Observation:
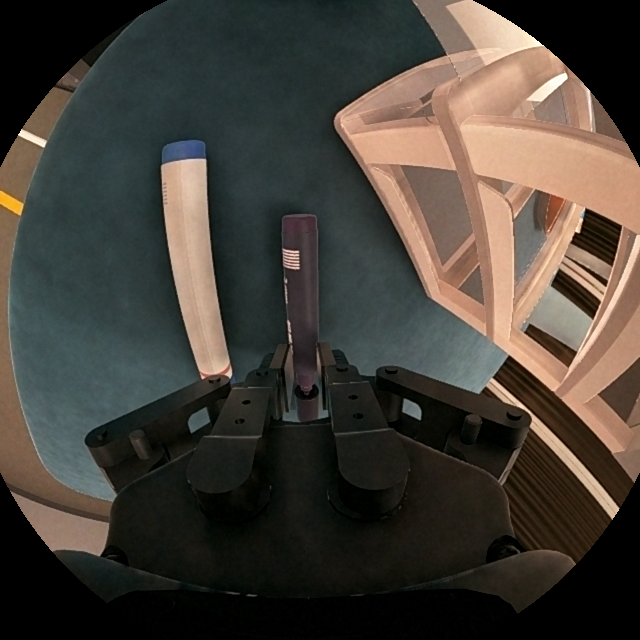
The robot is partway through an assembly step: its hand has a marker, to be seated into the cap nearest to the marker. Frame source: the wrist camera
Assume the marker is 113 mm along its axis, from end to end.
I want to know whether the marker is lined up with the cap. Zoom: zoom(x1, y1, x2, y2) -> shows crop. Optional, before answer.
zoom(270, 330, 370, 430)
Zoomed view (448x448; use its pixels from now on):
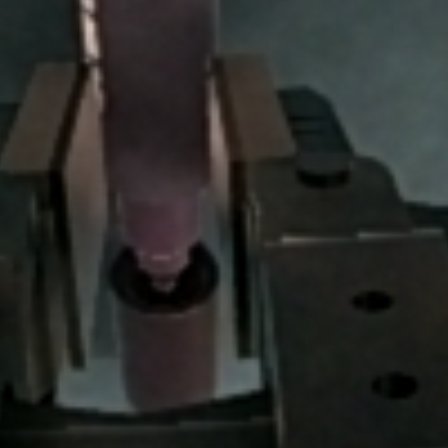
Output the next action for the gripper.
Tilt the marker's back end 3° toward the viewer, pivoting on its leading end. Shift the marker 5.5 mm away from the viewer. Then push it straight in.
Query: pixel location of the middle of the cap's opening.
(164, 272)
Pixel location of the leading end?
(165, 288)
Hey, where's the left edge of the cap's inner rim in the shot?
(124, 274)
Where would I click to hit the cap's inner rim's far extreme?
(163, 242)
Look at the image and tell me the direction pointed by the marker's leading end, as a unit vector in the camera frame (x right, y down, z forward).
[0.00, 0.86, 0.51]
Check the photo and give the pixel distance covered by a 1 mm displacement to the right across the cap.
6.4
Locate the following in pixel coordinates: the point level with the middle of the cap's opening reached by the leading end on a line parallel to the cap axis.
(165, 299)
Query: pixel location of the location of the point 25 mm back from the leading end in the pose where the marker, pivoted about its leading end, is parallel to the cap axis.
(159, 173)
